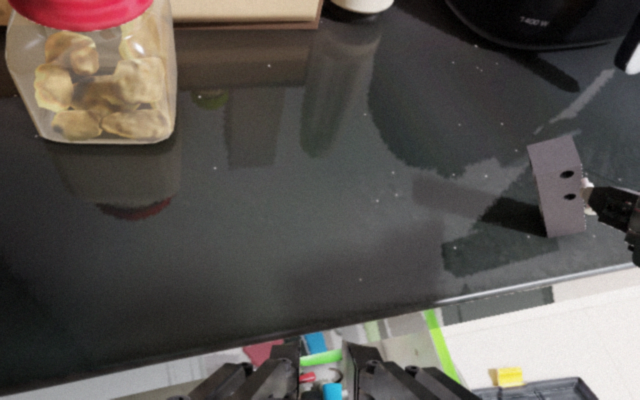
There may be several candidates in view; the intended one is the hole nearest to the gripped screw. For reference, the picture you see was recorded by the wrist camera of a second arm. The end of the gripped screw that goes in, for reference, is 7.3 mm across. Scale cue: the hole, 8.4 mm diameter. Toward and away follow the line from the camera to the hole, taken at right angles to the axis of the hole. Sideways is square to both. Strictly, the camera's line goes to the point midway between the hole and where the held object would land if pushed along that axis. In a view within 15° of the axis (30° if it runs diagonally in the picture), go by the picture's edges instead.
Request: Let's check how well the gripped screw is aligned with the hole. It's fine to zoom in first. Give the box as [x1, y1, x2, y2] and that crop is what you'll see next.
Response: [540, 140, 640, 240]
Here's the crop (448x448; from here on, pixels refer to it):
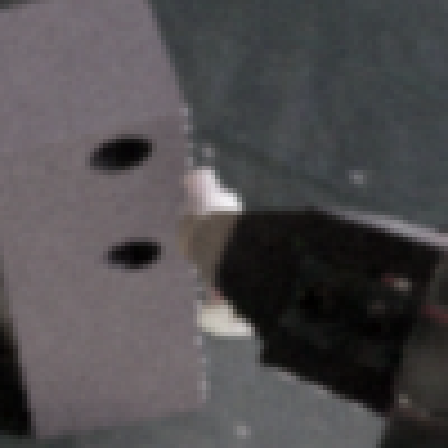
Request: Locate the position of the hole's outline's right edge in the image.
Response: [152, 145]
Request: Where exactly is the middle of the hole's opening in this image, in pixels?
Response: [120, 155]
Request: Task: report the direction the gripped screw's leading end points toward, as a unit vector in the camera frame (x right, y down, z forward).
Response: [0.04, -0.84, 0.55]
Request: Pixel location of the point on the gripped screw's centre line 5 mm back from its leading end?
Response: [207, 203]
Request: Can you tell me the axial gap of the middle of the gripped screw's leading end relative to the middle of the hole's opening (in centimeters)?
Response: 0.68 cm
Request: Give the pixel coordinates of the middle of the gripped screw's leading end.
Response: [198, 174]
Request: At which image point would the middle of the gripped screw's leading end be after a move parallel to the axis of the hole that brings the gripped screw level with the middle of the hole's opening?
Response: [184, 135]
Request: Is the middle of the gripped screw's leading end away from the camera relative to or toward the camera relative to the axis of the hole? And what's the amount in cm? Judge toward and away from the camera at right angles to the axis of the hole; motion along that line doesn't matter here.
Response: toward, 0.03 cm
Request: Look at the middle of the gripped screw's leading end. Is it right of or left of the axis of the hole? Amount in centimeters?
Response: right, 0.84 cm
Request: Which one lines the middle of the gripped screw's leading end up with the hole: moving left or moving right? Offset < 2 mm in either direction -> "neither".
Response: left
